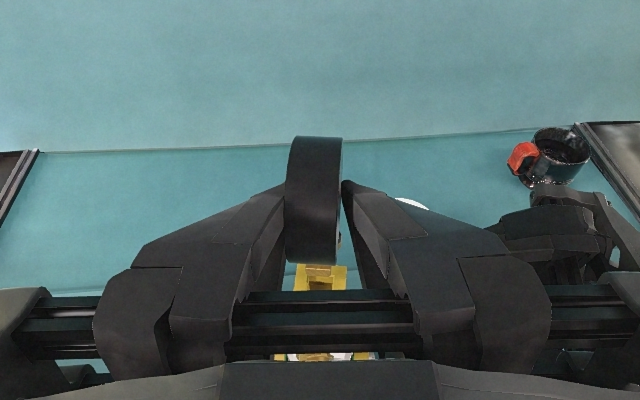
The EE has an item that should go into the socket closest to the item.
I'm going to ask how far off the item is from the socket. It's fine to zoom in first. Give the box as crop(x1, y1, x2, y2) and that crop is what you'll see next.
crop(260, 200, 390, 330)
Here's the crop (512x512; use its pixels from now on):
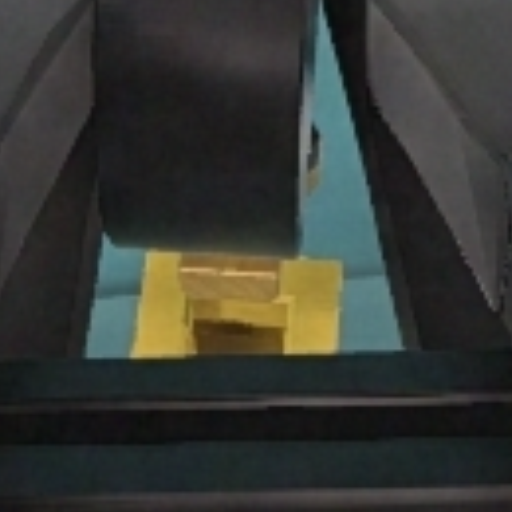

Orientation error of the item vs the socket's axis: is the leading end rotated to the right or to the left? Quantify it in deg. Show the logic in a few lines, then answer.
Leading end at (234, 265)
50 mm back along its center line: (224, 5)
If it were straight, that would be at (235, 13)
The difference has a component of 12.0 px to the left
At about 9.99 px/mm, that's 12.0 / 9.99 = 1.2 mm
Its tail end leans asin(1.2 / 50) = 1° that way, so its leading end points to the right
Answer: 1 degree right

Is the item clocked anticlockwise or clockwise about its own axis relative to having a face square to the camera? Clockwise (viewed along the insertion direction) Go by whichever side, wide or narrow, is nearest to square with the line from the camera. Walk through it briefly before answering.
Across its leading end, its midline runs from (190, 262) to (278, 268)
Square to the camera, that would run from (190, 267) to (278, 263)
So it's rolled about 7° clockwise
Answer: Clockwise

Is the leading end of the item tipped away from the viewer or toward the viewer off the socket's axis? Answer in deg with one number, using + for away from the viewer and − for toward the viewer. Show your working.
If it were straight, the item would be seen about 30° from end-on
It's seen about 31° from end-on
Its tail end leans 31 - 30 = 1° away from the viewer, so its leading end points toward the viewer
Answer: -1

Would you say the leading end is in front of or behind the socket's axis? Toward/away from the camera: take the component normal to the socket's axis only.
Behind

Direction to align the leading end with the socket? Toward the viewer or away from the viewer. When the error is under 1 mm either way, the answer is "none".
Toward
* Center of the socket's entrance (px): (235, 339)
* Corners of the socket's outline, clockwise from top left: (191, 289), (290, 298), (282, 391), (178, 381)
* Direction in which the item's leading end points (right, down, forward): [0.02, 0.65, 0.76]
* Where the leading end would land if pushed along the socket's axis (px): (234, 311)
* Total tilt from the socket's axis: 2 degrees
